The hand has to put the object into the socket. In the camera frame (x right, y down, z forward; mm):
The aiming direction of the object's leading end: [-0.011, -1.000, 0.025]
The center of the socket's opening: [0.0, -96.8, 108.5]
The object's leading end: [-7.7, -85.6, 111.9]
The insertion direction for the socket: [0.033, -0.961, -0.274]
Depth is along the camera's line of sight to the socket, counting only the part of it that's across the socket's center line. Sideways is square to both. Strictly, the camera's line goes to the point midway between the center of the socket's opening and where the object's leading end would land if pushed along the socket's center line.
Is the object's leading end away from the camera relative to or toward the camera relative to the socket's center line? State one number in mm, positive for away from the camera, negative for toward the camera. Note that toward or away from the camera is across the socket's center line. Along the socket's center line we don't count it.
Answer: 0.5

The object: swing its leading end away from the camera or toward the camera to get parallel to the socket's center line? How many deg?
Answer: toward, 17.5°

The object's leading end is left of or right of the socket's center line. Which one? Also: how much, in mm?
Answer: left, 7.3 mm

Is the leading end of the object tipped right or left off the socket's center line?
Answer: left
